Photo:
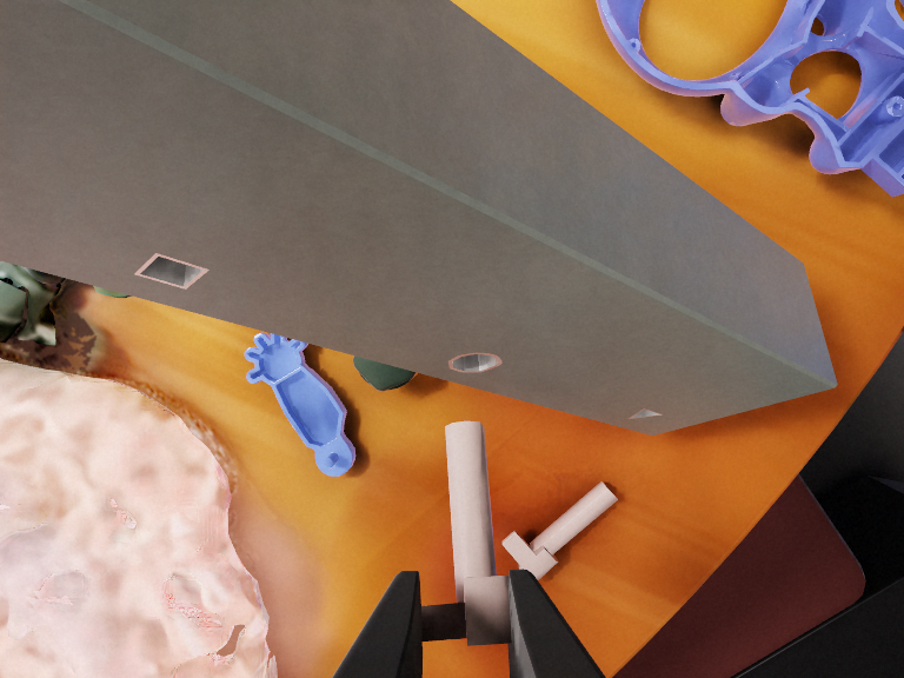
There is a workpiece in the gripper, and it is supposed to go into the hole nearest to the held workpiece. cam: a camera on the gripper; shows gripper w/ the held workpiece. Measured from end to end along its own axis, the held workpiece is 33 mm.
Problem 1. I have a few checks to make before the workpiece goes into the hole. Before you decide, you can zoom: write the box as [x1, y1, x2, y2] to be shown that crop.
[280, 290, 630, 640]
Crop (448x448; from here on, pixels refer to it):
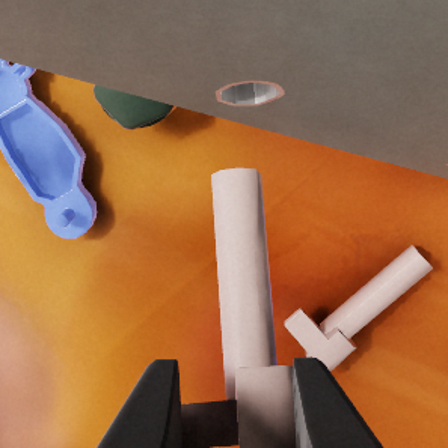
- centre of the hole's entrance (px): (249, 94)
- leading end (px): (235, 174)
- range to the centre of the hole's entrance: 12.3 cm
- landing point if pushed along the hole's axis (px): (230, 85)
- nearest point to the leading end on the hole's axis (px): (255, 181)

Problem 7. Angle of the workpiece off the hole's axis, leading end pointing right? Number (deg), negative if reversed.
-1

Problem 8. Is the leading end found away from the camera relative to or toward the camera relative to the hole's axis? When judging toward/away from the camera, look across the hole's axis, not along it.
toward

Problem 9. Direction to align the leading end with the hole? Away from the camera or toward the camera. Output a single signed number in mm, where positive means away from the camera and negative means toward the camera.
3.6
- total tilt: 1°
